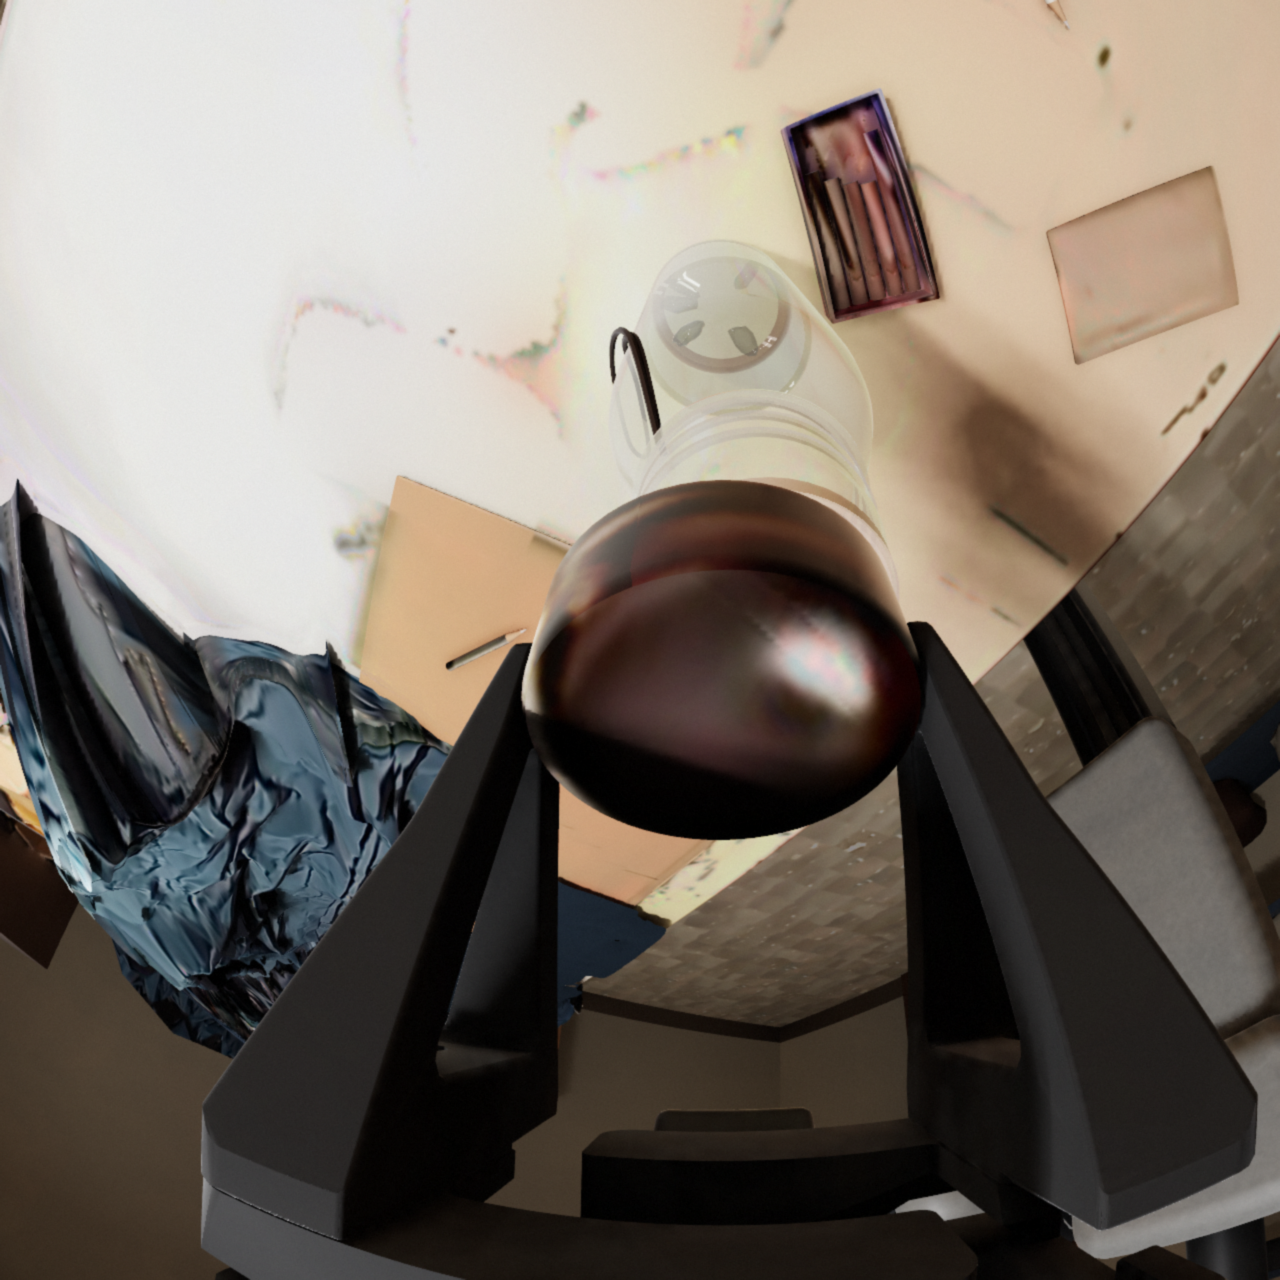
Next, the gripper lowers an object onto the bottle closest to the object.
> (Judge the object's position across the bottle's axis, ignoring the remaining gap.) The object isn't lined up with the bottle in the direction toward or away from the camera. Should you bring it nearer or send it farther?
Farther
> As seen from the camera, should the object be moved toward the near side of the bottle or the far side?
far
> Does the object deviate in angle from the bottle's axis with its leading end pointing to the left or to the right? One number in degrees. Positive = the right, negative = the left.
-1
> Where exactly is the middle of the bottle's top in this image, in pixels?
(765, 614)
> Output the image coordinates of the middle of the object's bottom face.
(720, 636)
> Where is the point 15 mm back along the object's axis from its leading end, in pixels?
(723, 707)
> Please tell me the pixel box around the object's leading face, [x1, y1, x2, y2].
[546, 476, 892, 748]
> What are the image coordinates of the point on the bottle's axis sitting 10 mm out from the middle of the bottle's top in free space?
(770, 654)
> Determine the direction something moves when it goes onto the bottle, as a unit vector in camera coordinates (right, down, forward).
[0.08, -0.65, 0.75]
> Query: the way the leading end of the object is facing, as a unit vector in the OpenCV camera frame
[0.07, -0.65, 0.75]
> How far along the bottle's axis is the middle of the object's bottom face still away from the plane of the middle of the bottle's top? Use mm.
9.7 mm
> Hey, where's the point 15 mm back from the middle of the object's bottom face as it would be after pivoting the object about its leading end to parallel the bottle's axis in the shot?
(721, 707)
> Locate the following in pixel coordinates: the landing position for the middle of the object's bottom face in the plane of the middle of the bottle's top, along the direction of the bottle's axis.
(719, 597)
